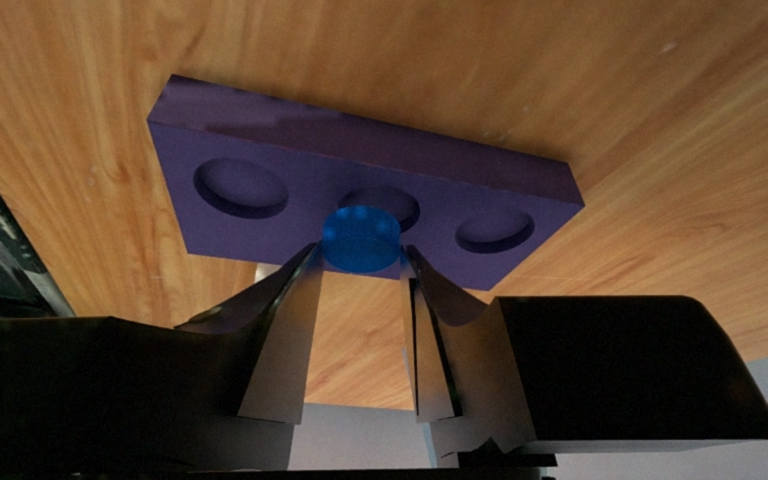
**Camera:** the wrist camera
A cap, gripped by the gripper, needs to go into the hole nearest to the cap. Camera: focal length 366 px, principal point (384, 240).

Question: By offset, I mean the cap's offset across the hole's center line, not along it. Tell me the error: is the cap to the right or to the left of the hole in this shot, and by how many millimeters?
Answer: To the left, 7 millimeters
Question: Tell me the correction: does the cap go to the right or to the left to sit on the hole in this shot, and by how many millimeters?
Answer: To the right, 7 millimeters
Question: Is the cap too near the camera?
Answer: Yes
